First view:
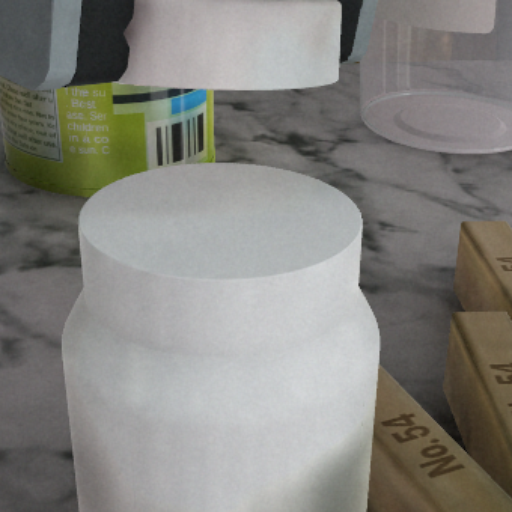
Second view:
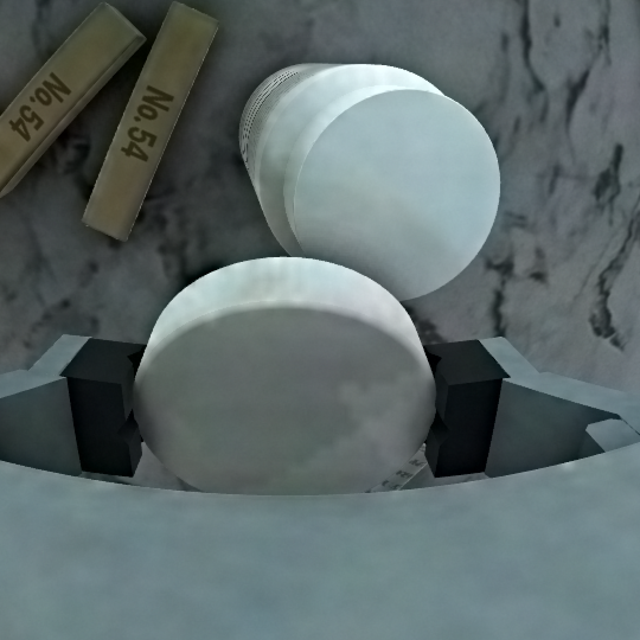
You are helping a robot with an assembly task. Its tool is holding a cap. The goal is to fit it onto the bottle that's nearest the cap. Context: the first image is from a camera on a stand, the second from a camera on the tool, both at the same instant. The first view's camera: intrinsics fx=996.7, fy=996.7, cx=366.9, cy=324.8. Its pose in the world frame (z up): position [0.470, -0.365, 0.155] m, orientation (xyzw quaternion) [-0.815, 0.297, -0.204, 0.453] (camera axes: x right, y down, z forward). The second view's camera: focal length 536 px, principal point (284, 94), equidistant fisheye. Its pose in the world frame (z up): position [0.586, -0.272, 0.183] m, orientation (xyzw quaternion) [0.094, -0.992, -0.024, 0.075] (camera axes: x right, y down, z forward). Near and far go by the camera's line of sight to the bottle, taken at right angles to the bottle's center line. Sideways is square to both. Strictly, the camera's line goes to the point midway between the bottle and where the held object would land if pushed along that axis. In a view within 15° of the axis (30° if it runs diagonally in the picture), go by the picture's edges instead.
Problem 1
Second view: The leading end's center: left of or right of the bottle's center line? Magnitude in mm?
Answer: left, 34 mm
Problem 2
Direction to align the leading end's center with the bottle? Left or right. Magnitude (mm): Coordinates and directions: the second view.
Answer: right, 34 mm
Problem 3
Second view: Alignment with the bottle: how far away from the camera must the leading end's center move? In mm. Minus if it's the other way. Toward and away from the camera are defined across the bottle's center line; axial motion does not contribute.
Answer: -12
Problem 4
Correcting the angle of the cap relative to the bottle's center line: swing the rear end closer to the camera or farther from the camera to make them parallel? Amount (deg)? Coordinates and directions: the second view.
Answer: closer, 1.5°
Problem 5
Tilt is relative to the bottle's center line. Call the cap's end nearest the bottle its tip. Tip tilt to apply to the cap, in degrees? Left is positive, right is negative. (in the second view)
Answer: +10.4°
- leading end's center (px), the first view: (201, 72)
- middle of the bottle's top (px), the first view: (222, 214)
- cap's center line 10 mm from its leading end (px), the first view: (201, 11)
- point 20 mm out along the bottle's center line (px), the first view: (221, 79)
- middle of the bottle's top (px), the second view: (404, 200)
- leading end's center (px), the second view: (284, 374)
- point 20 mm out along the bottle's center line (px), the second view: (451, 233)
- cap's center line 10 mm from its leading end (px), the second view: (284, 413)
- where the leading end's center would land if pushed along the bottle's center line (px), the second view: (276, 345)
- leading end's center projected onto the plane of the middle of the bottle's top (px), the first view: (202, 129)
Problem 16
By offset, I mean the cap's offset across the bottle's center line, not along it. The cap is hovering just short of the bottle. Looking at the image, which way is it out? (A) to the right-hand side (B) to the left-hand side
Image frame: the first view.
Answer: B
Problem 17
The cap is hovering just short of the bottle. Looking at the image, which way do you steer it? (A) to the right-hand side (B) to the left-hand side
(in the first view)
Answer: A
